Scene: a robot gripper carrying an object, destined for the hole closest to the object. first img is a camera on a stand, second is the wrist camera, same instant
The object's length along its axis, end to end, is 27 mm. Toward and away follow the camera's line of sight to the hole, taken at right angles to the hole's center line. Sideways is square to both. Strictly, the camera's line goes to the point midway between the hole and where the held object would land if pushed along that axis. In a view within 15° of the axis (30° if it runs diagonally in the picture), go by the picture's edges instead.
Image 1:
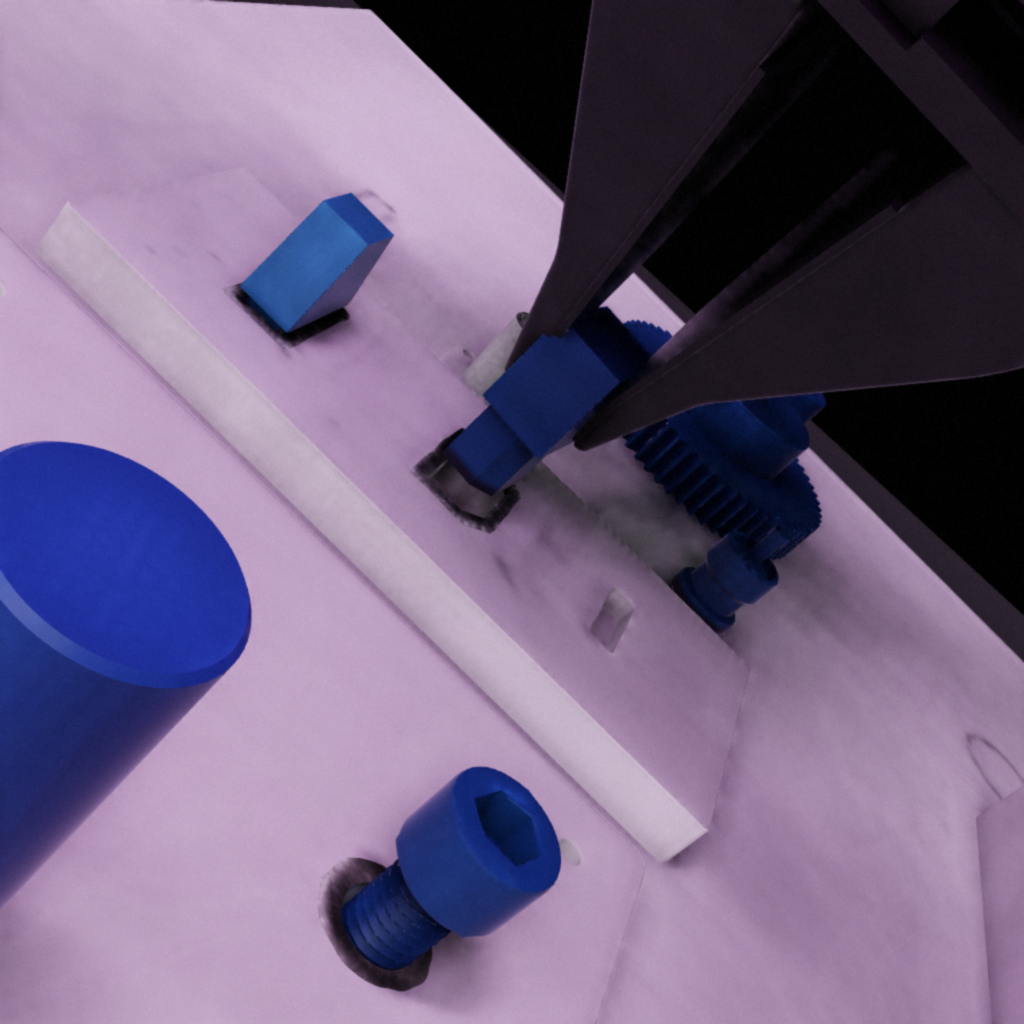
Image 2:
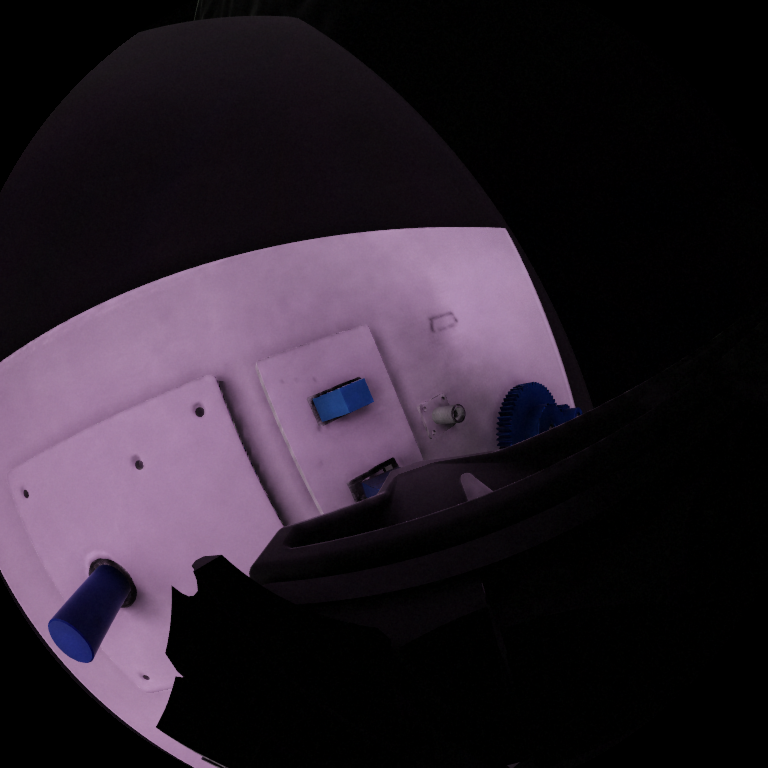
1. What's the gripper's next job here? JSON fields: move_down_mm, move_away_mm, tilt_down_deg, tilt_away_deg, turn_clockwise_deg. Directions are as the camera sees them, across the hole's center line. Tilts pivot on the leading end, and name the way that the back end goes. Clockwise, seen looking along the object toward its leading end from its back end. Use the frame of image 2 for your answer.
{"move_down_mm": 0.5, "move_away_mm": -0.1, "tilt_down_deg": 0, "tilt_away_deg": -2, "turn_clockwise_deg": 0}
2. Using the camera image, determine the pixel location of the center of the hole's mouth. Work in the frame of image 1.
[472, 481]
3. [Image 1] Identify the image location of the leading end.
[485, 465]
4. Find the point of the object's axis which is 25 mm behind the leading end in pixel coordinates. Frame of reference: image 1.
[604, 350]
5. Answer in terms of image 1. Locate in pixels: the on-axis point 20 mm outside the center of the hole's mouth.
[562, 389]
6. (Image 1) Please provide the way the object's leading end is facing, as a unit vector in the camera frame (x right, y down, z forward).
[-0.67, 0.62, 0.40]
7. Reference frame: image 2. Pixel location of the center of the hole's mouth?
[378, 484]
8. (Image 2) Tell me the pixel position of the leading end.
[382, 484]
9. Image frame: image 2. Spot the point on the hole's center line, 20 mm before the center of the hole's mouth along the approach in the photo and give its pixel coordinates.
[403, 493]
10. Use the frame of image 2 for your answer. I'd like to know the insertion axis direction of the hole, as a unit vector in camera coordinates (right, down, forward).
[-0.46, 0.15, 0.88]
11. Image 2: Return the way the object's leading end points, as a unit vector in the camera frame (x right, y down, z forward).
[-0.49, 0.14, 0.86]
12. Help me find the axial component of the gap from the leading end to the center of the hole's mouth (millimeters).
3.0 mm
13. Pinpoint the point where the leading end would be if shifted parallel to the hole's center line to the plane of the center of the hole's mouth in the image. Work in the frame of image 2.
[378, 483]
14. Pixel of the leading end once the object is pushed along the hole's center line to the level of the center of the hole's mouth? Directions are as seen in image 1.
[472, 479]
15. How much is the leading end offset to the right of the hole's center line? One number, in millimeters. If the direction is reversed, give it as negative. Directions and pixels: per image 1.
-0.3
